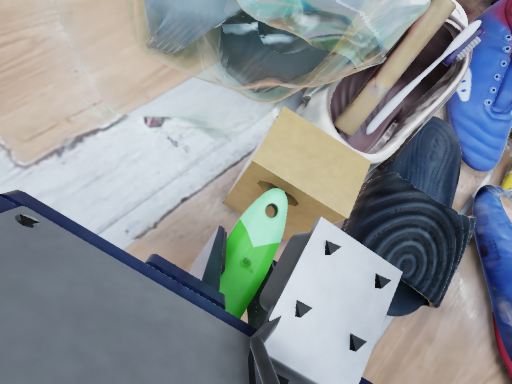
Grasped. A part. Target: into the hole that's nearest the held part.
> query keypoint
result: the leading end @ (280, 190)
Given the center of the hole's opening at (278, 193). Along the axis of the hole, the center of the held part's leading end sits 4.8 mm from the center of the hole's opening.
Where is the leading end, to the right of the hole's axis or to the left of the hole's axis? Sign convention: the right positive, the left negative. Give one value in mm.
+0.4

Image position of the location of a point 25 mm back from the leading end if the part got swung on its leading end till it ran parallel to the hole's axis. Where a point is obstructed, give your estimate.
(261, 226)

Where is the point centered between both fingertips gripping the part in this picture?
(236, 263)

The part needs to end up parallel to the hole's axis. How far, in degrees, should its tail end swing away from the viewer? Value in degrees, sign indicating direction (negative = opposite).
0

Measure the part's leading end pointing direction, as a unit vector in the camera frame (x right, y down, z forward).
[0.45, -0.82, 0.37]

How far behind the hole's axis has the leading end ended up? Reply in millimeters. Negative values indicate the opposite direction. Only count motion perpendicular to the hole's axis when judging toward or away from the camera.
-17.2

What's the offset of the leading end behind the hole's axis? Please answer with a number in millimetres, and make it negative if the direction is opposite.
-17.2

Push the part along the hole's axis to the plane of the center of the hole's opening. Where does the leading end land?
(283, 183)

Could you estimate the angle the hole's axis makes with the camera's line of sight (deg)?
66°

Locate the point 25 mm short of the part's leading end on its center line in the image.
(261, 226)
